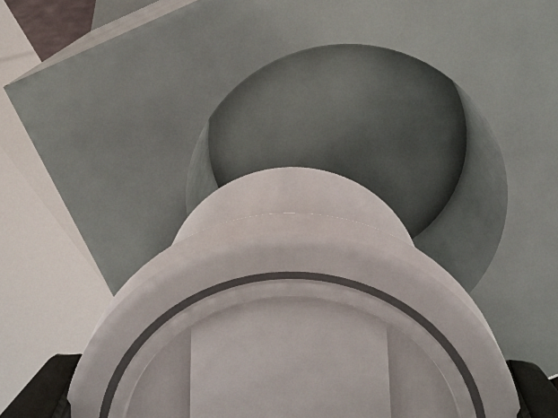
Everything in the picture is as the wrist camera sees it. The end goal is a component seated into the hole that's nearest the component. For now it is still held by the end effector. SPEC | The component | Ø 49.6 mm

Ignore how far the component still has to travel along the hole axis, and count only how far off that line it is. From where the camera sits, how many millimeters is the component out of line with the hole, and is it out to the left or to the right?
9.4 mm, to the left

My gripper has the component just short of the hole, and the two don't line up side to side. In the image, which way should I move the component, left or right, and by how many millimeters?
Right, 9.4 mm

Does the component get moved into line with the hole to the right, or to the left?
right

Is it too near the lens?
No

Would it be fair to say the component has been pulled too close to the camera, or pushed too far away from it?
pushed

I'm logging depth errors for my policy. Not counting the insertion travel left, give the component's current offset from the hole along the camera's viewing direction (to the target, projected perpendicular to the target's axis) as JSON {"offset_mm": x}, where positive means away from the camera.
{"offset_mm": 7.1}
